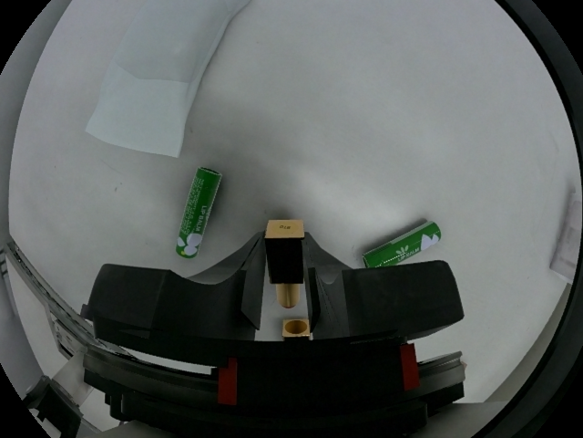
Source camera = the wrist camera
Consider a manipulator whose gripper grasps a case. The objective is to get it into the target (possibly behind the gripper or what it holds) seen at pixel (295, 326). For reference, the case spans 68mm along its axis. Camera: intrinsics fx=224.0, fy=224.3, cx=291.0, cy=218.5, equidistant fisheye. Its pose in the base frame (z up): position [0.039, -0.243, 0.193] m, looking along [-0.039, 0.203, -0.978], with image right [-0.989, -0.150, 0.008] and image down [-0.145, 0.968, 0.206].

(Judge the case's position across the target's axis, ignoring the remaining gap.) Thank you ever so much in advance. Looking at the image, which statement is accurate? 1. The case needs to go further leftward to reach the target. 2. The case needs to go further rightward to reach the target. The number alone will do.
2
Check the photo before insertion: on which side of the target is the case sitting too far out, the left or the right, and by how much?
The left, 5 mm
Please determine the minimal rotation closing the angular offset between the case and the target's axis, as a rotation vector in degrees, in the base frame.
[14, 3, 1]
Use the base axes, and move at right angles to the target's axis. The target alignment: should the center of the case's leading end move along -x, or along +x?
-x
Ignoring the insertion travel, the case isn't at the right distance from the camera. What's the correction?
Move it farther from the camera.
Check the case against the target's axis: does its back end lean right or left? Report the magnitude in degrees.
1° right
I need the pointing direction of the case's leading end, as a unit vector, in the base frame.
[-0.17, 0.95, -0.26]
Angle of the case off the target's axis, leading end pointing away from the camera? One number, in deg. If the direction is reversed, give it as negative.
15
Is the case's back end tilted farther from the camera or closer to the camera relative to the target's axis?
Closer
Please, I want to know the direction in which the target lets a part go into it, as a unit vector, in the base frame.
[-0.19, 0.98, 0.00]
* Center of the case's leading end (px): (288, 303)
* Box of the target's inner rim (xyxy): [284, 320, 307, 334]
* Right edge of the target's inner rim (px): (307, 326)
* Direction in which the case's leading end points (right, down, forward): [0.03, 0.89, 0.45]
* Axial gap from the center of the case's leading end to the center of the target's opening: 27 mm
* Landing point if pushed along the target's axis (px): (290, 329)
